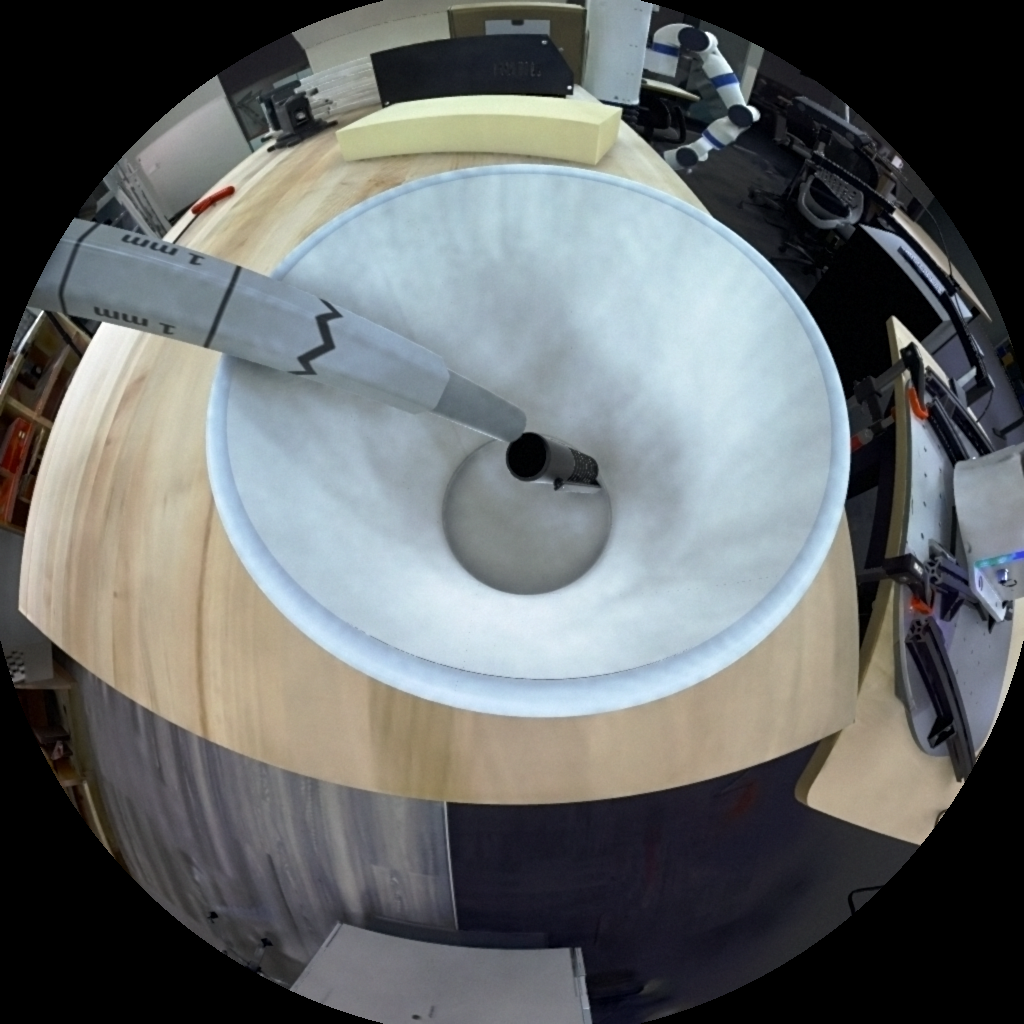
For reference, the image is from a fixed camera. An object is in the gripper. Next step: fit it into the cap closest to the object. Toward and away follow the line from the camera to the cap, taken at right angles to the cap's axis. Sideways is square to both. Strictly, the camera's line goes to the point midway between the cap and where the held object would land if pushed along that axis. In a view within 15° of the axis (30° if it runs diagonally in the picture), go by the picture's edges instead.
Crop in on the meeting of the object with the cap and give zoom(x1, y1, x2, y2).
zoom(420, 330, 600, 510)
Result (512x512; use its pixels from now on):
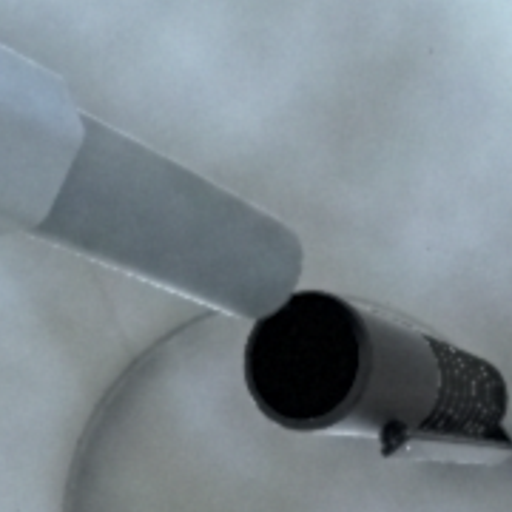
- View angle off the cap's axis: 27°
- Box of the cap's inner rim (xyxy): [251, 300, 358, 420]
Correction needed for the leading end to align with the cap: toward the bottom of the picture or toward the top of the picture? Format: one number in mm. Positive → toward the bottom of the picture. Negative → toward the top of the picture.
6
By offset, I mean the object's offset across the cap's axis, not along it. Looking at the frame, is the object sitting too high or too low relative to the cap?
Too high
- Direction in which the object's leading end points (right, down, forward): [0.56, 0.08, 0.83]
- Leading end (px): [257, 267]
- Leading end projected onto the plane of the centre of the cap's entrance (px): [287, 278]
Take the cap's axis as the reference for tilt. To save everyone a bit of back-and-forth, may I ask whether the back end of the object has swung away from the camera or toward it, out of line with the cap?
Away
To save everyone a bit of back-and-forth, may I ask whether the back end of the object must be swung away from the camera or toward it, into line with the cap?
Toward
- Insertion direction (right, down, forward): [0.48, -0.03, 0.87]
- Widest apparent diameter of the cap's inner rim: 121 px
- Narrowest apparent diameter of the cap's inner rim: 107 px
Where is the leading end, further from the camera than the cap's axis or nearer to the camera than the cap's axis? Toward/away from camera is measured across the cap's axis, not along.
Further
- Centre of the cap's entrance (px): [303, 360]
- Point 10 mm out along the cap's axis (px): [245, 346]
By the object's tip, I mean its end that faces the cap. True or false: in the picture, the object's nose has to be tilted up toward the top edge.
True
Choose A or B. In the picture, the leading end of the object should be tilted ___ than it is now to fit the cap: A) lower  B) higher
B
